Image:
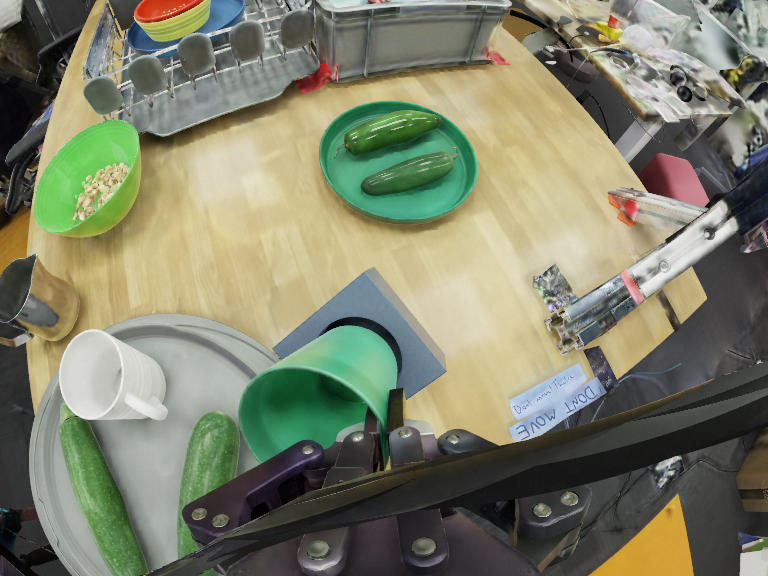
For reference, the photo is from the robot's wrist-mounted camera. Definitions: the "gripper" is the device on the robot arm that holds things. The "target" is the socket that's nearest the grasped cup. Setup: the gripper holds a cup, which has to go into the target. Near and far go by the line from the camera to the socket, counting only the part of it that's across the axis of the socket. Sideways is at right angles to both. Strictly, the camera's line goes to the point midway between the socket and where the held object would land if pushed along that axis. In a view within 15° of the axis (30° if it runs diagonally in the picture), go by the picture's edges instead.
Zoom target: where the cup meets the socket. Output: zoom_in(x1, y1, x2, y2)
zoom_in(260, 260, 470, 470)
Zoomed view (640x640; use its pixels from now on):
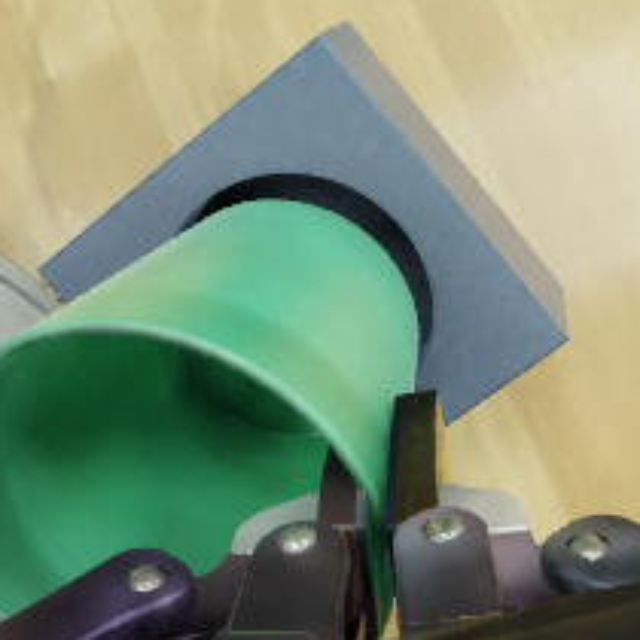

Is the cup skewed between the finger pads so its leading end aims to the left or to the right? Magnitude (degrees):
right, 8°

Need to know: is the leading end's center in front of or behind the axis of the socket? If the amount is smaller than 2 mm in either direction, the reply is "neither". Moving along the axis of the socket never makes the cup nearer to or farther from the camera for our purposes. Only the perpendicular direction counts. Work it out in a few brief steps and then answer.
Leading end at (287, 323), socket at (293, 309)
Gap along the axis ≈ 7.8 mm
Pushed straight in, it lands at (294, 312)
Its miss has a component of 1.6 px away from the viewer
Scale that way ≈ 4.16 px/mm
Offset = 1.6 / 4.16 = 0.4 mm
So: neither

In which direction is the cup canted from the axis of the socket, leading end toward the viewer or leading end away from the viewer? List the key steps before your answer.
If it were straight, the cup would be seen about 23° from end-on
It's seen about 28° from end-on
Its back end leans 28 - 23 = 5° away from the viewer, so its leading end points toward the viewer
So: toward
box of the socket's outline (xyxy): [160, 173, 432, 435]
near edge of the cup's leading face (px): (350, 218)
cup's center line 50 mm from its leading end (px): (216, 437)
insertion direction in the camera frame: [0.12, -0.13, 0.98]
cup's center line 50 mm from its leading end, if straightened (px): (229, 418)
